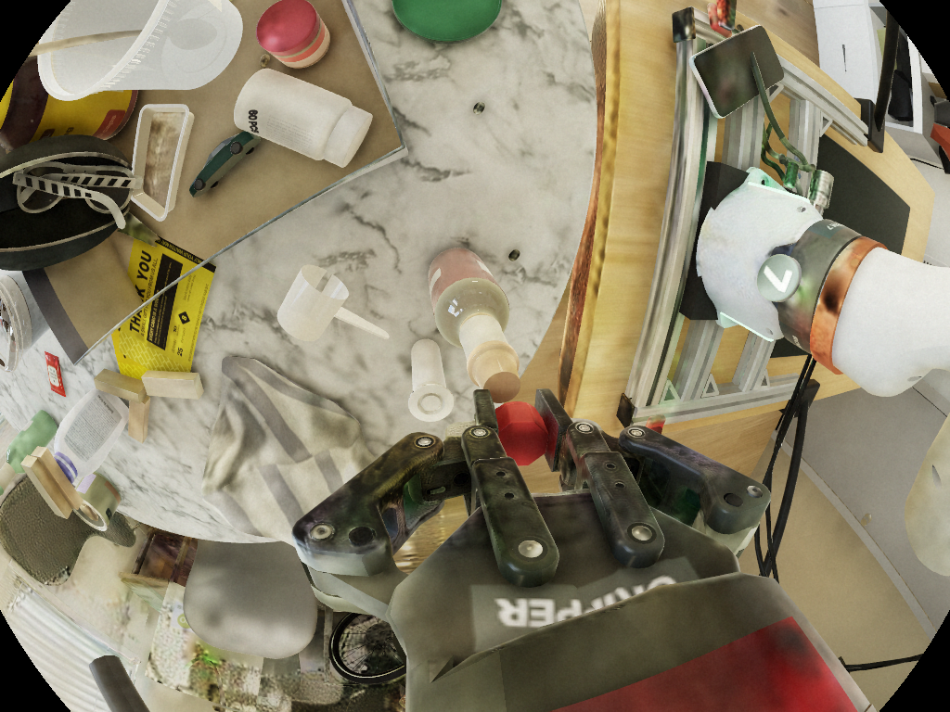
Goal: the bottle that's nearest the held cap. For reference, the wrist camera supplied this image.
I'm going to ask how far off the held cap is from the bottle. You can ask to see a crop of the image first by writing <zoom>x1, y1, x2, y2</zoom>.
<zoom>440, 350, 550, 460</zoom>
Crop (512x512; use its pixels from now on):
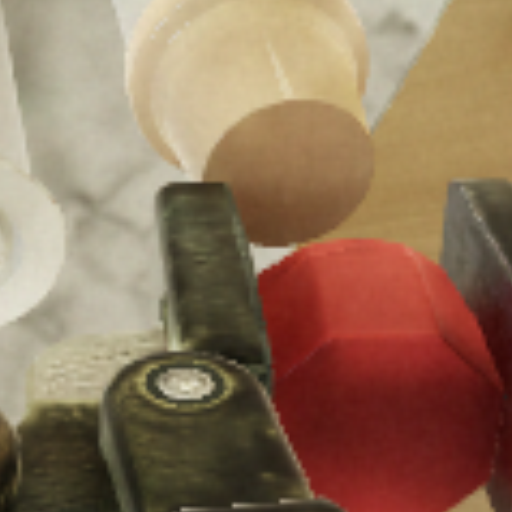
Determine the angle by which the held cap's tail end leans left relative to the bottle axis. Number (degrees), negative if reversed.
3
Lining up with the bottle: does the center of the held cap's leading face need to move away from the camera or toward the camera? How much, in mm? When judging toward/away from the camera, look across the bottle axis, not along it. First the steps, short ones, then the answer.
Leading end at (344, 345), bottle at (289, 176)
Gap along the axis ≈ 16.5 mm
Pushed straight on, it lands at (304, 241)
Its miss has a component of 65.6 px away from the camera
Scale that way ≈ 7.93 px/mm
Offset = 65.6 / 7.93 = 8.3 mm
Answer: toward, 8.3 mm
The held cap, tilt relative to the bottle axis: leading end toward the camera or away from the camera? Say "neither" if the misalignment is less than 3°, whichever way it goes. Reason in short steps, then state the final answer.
If it were straight, the held cap would be seen about 43° from end-on
It's seen about 37° from end-on
Its tail end leans 43 - 37 = 6° toward the camera, so its leading end points away from the camera
Answer: away
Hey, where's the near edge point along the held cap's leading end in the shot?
(306, 245)
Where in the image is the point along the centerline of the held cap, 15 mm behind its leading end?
(373, 446)
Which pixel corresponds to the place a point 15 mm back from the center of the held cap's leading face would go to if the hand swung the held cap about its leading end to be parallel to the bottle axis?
(387, 453)
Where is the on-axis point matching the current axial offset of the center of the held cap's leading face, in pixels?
(330, 278)
